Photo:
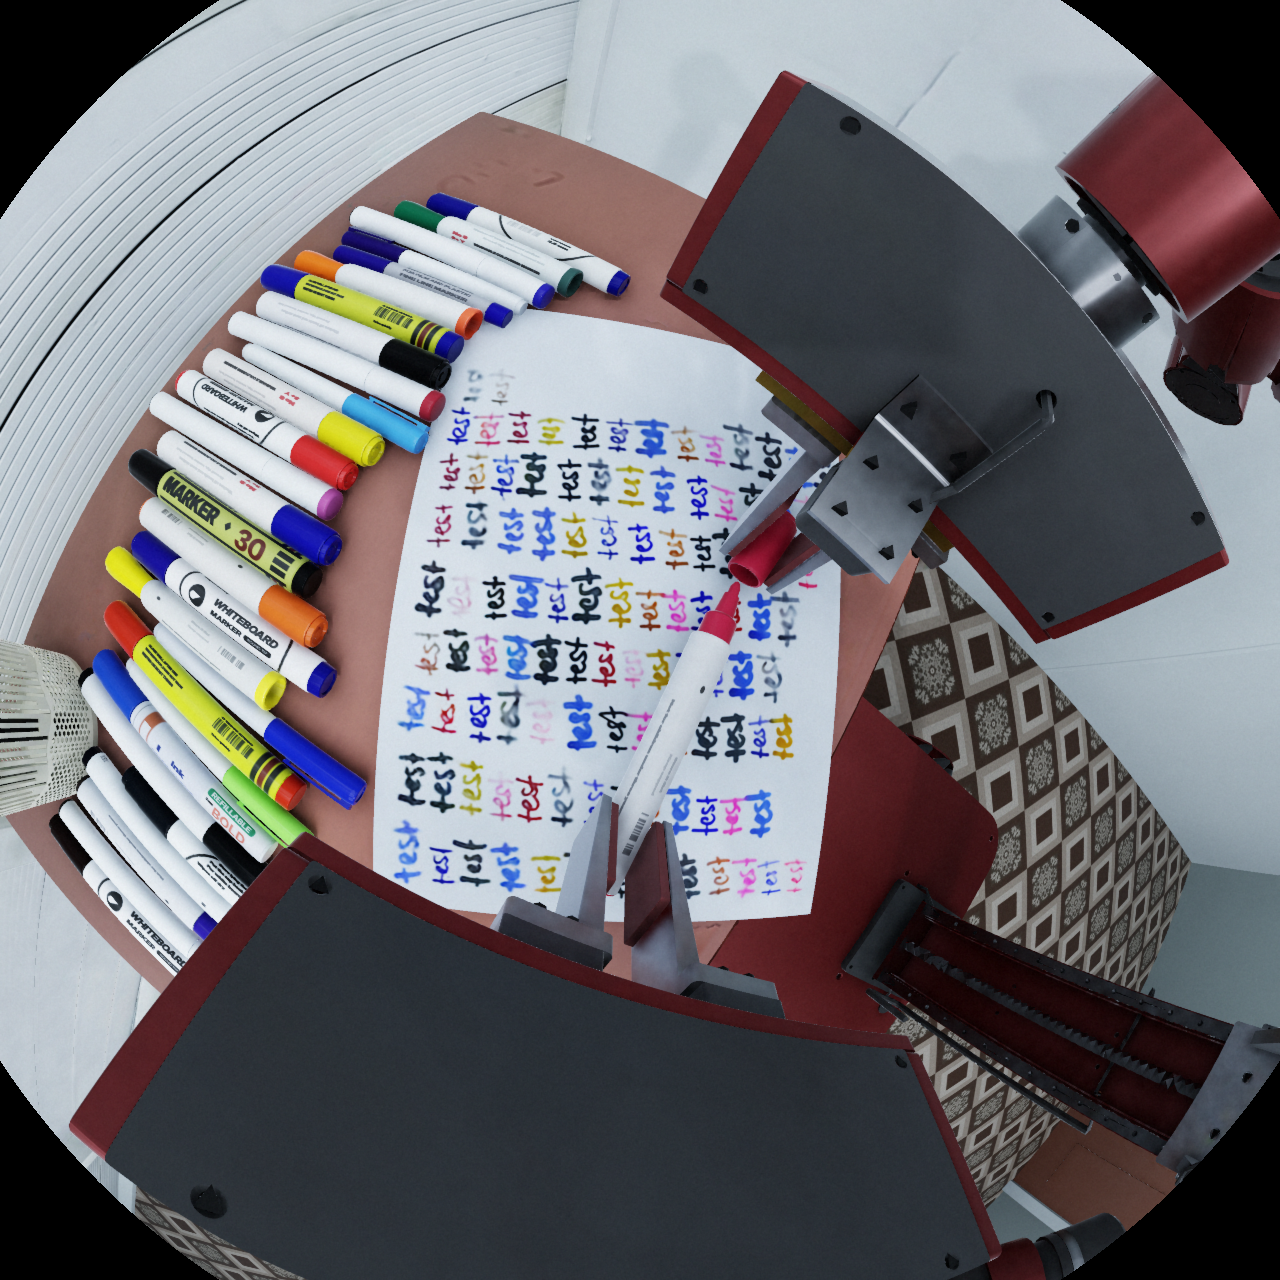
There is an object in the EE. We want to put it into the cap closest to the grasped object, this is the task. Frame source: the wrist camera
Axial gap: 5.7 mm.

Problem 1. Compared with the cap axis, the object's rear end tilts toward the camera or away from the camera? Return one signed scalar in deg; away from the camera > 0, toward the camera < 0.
-1
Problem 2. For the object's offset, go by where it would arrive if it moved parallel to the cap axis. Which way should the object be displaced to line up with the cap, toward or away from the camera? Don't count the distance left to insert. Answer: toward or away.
away
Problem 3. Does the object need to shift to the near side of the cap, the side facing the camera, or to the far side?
far
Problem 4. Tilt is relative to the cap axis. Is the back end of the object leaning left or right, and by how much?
Right, 11°
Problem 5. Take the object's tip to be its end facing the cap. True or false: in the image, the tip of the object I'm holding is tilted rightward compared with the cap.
False
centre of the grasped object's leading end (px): [738, 581]
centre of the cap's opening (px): [743, 575]
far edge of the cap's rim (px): [740, 580]
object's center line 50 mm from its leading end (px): [686, 696]
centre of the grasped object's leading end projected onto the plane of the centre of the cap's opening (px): [745, 570]
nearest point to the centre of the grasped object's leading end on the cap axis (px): [736, 585]
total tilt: 11 deg
